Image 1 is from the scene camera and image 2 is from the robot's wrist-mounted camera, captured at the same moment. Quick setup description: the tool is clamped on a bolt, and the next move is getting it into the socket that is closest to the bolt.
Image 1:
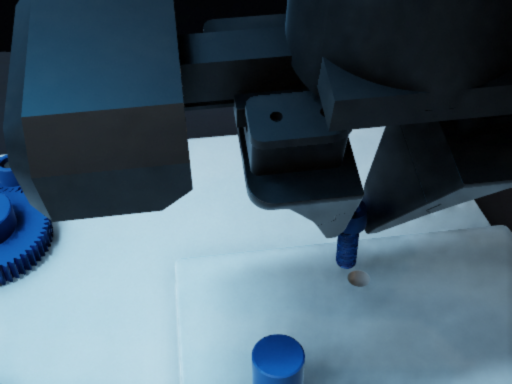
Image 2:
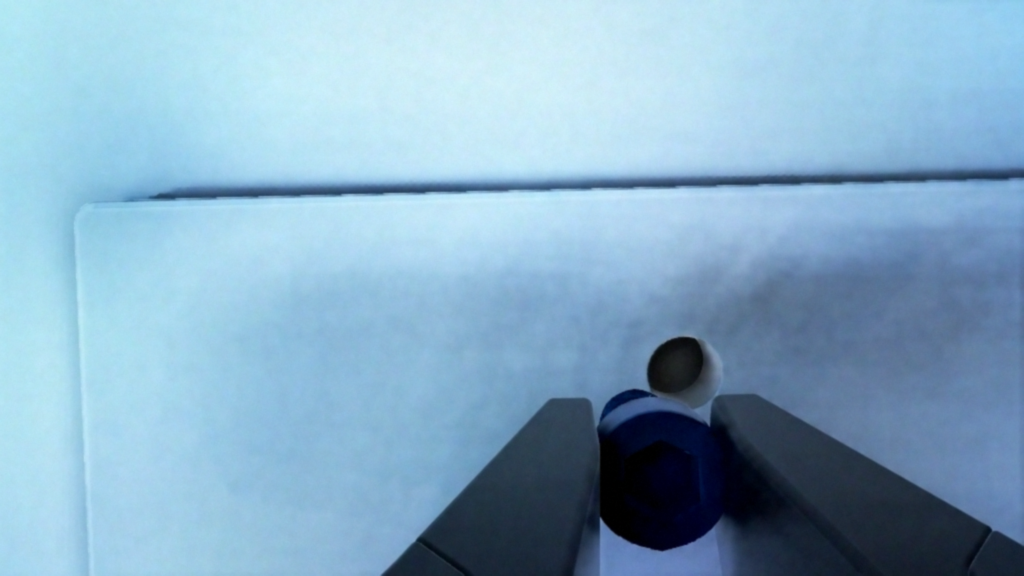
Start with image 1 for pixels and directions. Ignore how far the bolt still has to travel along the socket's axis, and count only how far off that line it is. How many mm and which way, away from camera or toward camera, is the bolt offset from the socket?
6.0 mm toward the camera.
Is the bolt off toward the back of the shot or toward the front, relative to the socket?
Toward the front
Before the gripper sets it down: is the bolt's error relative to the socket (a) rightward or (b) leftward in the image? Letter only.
b
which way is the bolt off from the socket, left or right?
left
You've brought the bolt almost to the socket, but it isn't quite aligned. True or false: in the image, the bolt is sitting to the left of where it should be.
True
